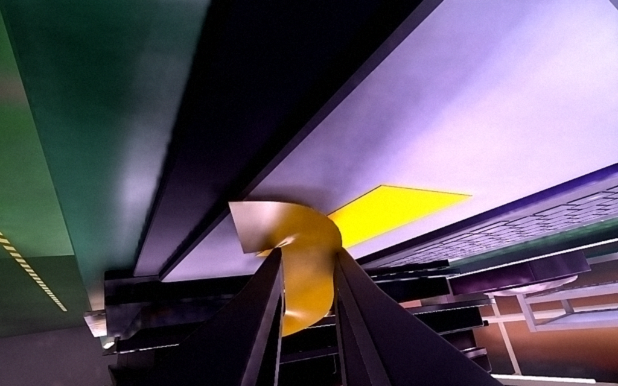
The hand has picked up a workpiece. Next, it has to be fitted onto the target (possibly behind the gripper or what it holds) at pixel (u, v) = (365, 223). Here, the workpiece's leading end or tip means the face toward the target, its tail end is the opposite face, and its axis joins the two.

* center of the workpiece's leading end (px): (298, 281)
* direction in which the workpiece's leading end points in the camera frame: [-0.17, -0.76, 0.63]
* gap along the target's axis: 17 mm

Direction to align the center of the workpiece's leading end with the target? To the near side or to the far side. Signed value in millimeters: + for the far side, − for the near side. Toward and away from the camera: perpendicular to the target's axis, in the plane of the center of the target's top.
4

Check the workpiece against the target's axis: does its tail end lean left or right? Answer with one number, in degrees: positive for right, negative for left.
2

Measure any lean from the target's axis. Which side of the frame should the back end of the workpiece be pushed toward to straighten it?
Left

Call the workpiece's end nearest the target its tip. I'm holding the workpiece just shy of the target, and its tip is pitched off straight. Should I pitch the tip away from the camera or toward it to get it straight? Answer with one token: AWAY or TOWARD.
TOWARD
